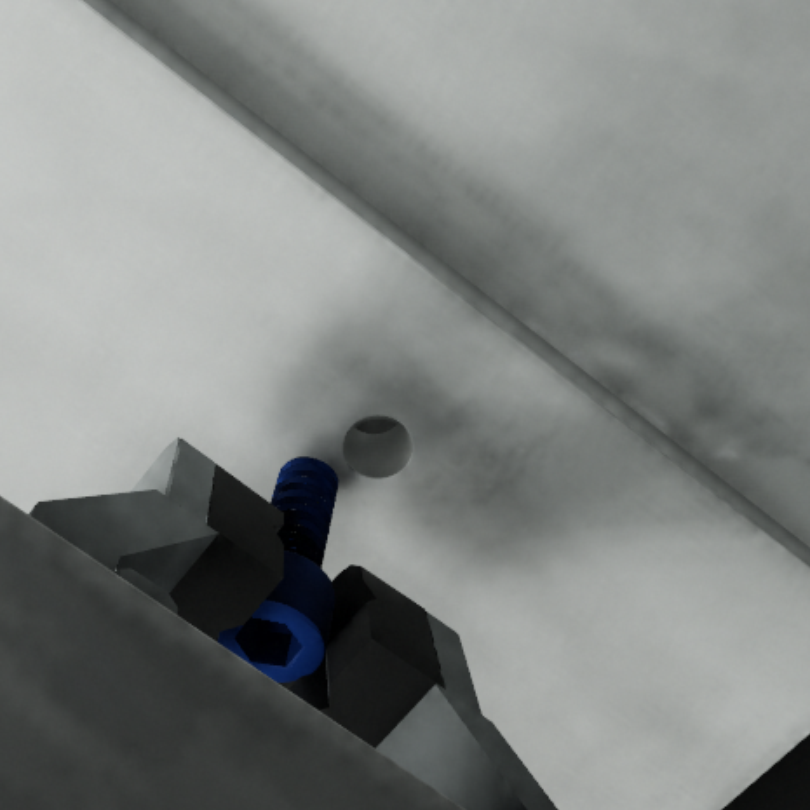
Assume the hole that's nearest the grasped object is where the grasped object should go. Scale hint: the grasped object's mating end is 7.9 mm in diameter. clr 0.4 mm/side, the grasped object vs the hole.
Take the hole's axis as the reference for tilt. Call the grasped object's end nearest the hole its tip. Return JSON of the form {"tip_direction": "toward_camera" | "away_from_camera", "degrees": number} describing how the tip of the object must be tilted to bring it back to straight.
{"tip_direction": "away_from_camera", "degrees": 11}
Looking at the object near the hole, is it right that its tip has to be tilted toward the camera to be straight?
No
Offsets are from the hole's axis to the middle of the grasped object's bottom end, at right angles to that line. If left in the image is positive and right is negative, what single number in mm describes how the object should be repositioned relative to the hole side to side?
-9.1 mm
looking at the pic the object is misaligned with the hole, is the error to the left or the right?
to the left
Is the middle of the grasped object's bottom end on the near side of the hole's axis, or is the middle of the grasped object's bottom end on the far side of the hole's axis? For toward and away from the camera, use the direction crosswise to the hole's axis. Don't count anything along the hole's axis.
Far side
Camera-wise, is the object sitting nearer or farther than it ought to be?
farther
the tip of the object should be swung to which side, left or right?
left
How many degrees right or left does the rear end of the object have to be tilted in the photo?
8° right.
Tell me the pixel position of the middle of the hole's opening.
(377, 447)
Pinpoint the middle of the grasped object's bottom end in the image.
(308, 478)
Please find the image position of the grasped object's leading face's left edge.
(278, 476)
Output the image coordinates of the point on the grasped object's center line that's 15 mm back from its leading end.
(288, 559)
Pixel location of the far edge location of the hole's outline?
(378, 478)
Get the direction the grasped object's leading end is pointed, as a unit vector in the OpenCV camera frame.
[0.17, -0.46, 0.87]
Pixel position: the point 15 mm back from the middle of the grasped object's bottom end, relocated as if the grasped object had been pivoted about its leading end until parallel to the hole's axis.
(305, 539)
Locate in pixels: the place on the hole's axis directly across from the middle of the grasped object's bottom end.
(378, 455)
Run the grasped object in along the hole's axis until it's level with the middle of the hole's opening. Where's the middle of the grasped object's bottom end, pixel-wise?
(309, 471)
